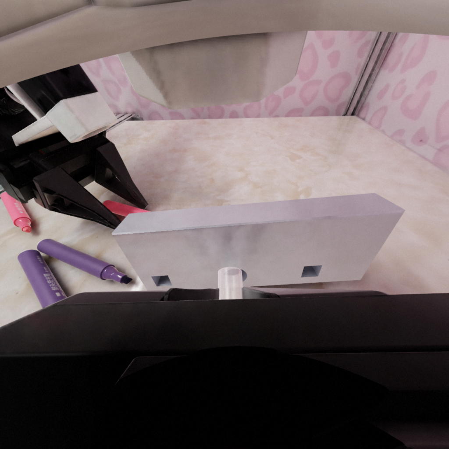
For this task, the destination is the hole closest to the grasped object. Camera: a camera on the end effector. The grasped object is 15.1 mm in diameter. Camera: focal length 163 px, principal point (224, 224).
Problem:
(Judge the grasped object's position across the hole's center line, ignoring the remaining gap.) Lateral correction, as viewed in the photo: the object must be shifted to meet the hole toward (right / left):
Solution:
Right
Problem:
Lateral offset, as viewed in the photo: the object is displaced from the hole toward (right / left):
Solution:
Left
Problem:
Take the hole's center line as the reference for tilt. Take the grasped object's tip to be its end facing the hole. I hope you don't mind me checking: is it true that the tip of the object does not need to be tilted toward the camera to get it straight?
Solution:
Yes
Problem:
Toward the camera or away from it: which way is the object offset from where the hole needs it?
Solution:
Toward
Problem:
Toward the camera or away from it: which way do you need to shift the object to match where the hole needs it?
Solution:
Away
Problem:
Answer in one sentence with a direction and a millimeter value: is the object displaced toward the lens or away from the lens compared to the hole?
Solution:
It is displaced 11.8 mm toward the lens.
